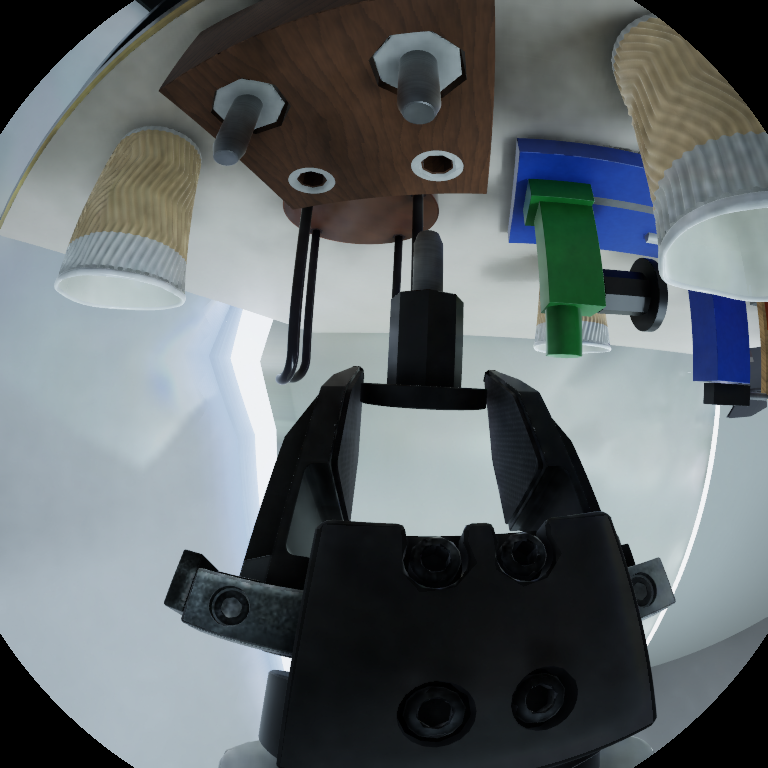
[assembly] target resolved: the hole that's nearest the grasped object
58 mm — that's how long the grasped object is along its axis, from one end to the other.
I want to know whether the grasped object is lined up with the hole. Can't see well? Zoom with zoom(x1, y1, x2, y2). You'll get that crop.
zoom(300, 80, 550, 330)
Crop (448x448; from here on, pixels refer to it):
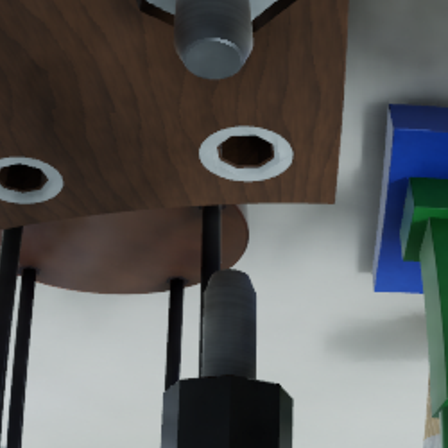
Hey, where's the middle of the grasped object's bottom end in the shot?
(230, 276)
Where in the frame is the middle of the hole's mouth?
(245, 155)
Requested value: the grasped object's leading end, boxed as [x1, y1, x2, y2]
[209, 266, 251, 285]
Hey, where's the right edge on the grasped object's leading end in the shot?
(251, 277)
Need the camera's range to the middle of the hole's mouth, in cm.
13.1 cm
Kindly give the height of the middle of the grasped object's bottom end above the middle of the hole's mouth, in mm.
31
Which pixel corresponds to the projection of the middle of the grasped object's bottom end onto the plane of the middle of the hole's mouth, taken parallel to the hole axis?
(229, 153)
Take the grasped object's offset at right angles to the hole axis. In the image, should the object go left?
No
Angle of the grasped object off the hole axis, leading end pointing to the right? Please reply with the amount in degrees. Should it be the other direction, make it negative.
0
